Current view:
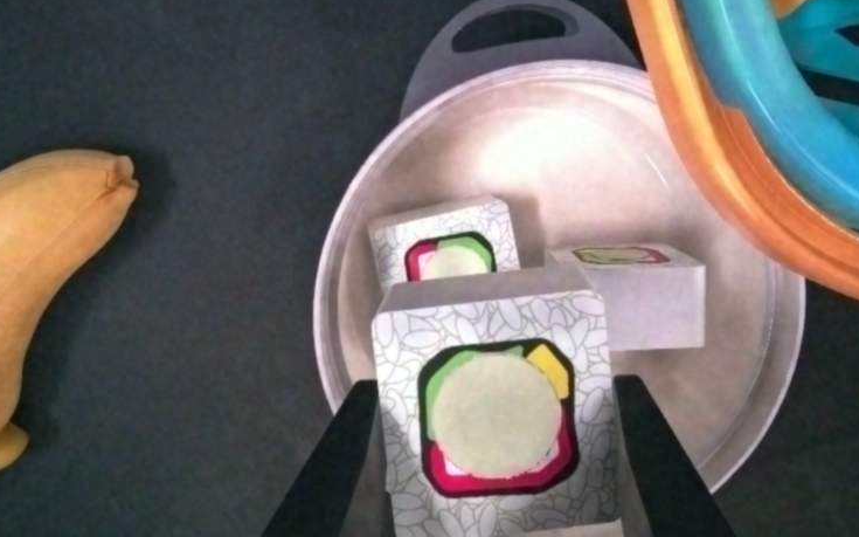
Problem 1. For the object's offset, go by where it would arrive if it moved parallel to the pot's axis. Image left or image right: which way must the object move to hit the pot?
Image right

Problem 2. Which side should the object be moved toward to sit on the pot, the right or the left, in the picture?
right

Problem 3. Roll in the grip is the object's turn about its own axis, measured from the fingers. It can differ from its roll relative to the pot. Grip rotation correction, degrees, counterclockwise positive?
-4°

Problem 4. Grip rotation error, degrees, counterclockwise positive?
+4°

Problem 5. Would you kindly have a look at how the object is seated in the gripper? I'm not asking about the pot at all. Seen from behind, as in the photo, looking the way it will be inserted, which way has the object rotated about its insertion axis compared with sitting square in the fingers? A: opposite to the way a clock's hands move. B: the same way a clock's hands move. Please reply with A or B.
A

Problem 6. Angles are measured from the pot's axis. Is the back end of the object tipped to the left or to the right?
left

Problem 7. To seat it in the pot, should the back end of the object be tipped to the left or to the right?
right

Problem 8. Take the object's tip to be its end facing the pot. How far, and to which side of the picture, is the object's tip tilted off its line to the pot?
7° to the right

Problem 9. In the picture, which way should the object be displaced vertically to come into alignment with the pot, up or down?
Up

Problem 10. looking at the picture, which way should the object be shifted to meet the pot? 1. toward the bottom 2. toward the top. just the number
2

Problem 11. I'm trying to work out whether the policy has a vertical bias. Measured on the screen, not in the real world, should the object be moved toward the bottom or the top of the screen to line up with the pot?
Top
